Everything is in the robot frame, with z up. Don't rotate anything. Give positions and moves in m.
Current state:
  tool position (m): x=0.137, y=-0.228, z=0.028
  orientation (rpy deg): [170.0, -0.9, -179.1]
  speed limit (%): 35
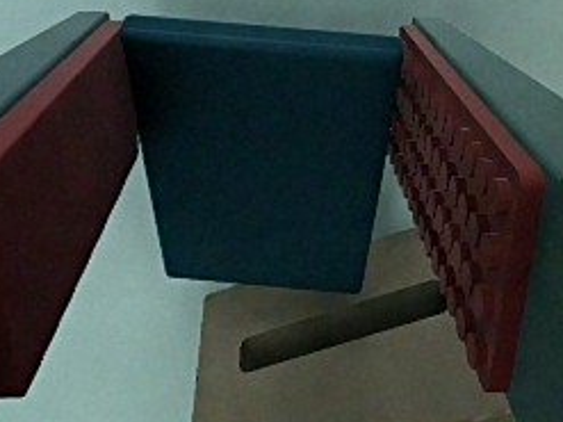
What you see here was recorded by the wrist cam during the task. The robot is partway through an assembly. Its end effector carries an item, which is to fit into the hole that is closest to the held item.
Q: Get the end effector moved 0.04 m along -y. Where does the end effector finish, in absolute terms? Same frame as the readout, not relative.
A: x=0.137, y=-0.268, z=0.028
